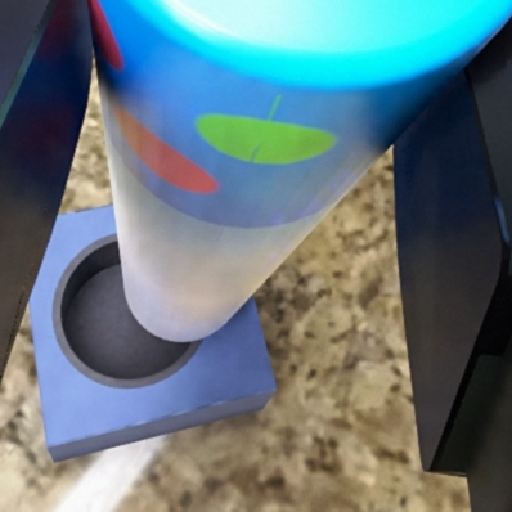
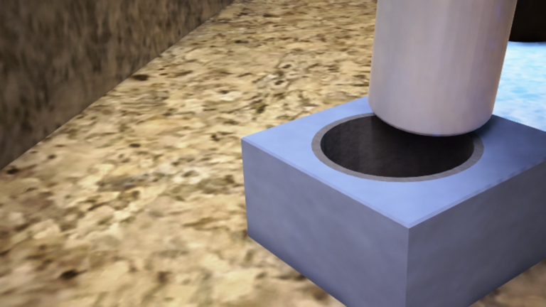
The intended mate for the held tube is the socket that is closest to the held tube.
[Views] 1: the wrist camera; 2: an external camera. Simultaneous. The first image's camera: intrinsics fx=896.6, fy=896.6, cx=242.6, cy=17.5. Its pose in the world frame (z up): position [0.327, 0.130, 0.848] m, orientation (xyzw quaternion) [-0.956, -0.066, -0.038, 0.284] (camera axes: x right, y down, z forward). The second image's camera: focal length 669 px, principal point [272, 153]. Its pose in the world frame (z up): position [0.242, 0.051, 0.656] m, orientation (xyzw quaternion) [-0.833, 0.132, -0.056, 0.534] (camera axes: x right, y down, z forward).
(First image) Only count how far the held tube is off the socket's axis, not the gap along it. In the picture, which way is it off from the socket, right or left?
right
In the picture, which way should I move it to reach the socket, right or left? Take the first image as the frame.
left
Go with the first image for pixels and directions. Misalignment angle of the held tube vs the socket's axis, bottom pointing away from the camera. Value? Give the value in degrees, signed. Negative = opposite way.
9.2
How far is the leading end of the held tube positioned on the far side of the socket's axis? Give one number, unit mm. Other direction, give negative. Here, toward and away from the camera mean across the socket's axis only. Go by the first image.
7.3
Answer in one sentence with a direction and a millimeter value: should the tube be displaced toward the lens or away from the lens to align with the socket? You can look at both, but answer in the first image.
It should be displaced 7.3 mm toward the lens.
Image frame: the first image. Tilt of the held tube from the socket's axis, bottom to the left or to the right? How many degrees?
Right, 0.7 degrees
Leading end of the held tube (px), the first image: [183, 279]
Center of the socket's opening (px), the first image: [132, 306]
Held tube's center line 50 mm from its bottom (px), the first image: [189, 252]
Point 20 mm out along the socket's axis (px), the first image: [132, 286]
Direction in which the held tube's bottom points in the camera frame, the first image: [-0.09, 0.40, 0.91]
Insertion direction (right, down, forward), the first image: [-0.11, 0.54, 0.84]
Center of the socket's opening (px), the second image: [395, 142]
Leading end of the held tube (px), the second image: [428, 106]
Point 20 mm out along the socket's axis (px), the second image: [398, 71]
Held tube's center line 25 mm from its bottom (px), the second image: [440, 22]
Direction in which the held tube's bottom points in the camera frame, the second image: [0.01, 0.83, 0.56]
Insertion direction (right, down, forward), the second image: [0.05, 0.90, 0.42]
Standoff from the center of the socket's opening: 5.6 mm
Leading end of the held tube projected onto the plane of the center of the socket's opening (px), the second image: [427, 124]
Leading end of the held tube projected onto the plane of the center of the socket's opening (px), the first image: [182, 285]
